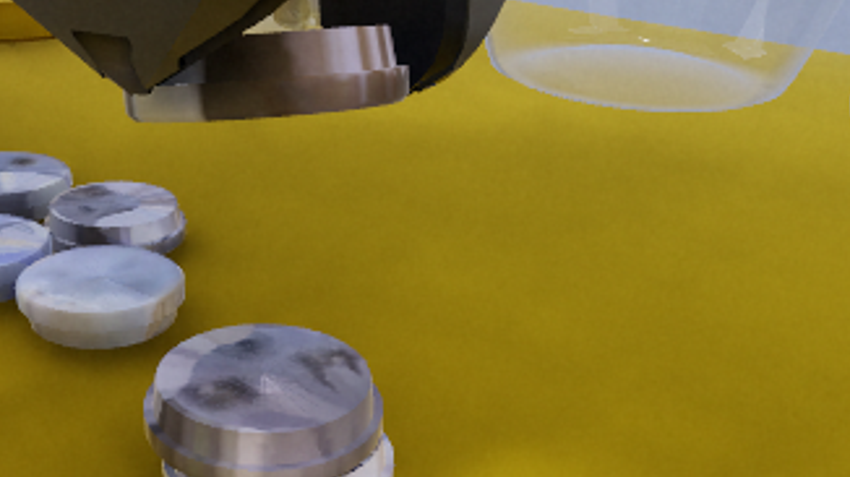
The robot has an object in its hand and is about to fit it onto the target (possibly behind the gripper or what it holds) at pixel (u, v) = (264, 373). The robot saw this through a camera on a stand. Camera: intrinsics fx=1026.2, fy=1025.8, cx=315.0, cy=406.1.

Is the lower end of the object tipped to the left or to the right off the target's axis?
Right
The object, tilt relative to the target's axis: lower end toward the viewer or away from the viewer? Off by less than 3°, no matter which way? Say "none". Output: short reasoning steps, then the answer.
If it were straight, the object would be seen about 74° from end-on
It's seen about 87° from end-on
Its tail end leans 87 - 74 = 13° away from the viewer, so its lower end points toward the viewer
Final answer: Toward
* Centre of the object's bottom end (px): (268, 109)
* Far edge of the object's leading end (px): (270, 102)
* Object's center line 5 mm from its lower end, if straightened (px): (268, 53)
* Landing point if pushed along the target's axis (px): (266, 372)
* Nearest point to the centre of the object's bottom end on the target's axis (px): (265, 109)
